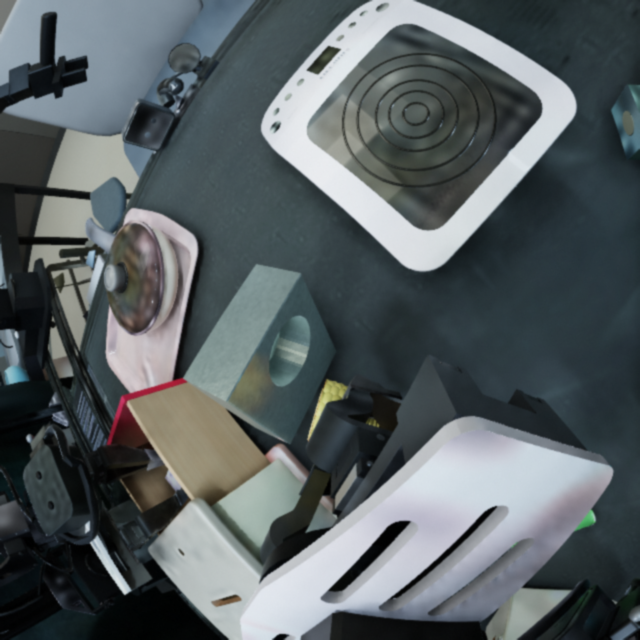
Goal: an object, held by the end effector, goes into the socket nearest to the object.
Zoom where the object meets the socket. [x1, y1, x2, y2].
[120, 290, 360, 530]
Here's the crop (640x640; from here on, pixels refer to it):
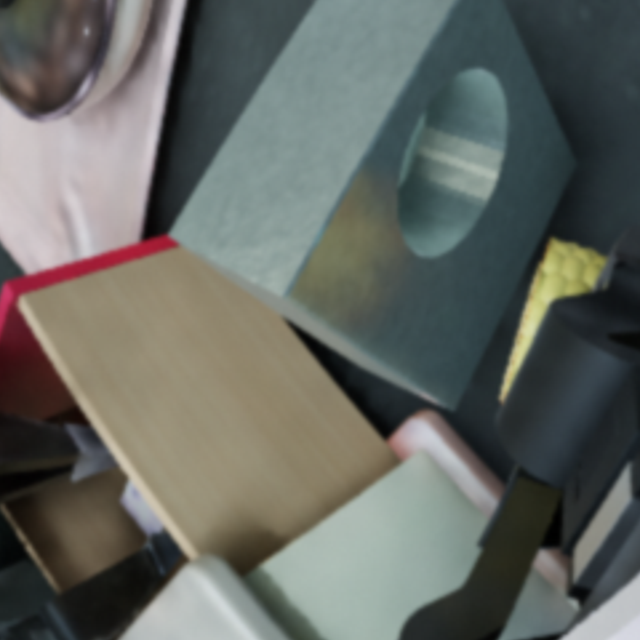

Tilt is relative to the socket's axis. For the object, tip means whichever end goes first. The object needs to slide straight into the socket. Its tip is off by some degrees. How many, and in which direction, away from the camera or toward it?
20.3 degrees, toward the camera.
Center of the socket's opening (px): [456, 164]
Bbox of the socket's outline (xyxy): [397, 68, 507, 257]
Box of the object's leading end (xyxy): [492, 236, 547, 424]
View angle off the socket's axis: 61.4 deg
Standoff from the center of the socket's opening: 26 mm
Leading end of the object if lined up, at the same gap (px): [568, 202]
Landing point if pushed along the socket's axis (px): [410, 285]
